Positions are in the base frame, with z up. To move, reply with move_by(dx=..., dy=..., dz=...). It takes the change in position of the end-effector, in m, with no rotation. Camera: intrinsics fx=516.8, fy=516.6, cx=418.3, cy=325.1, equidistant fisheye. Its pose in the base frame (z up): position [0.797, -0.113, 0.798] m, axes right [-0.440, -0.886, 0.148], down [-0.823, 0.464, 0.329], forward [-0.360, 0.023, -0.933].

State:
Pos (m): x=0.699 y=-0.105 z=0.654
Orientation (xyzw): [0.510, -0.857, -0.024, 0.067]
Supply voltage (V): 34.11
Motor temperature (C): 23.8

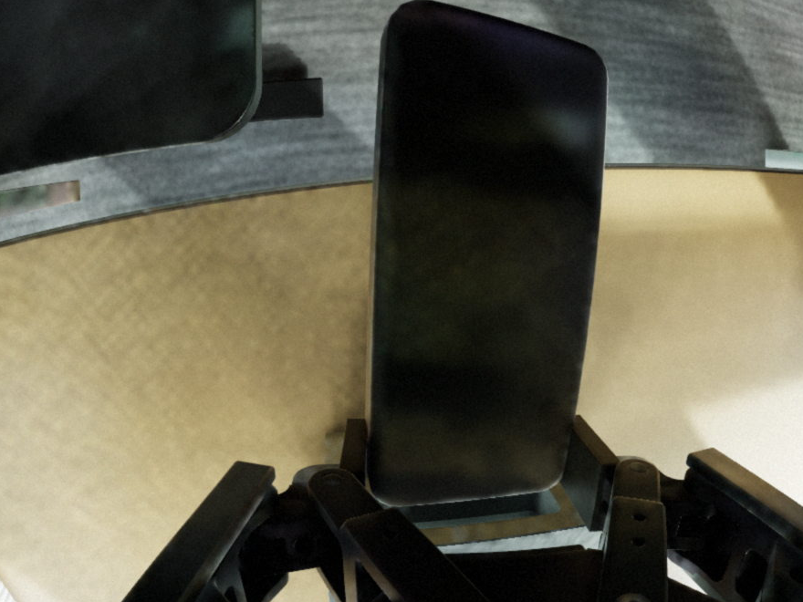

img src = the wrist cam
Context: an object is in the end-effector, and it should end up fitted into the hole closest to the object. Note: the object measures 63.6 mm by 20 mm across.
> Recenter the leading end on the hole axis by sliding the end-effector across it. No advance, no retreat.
move_by(dx=-0.002, dy=-0.005, dz=-0.012)

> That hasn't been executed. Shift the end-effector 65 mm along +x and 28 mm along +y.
move_by(dx=0.065, dy=0.028, dz=0.000)
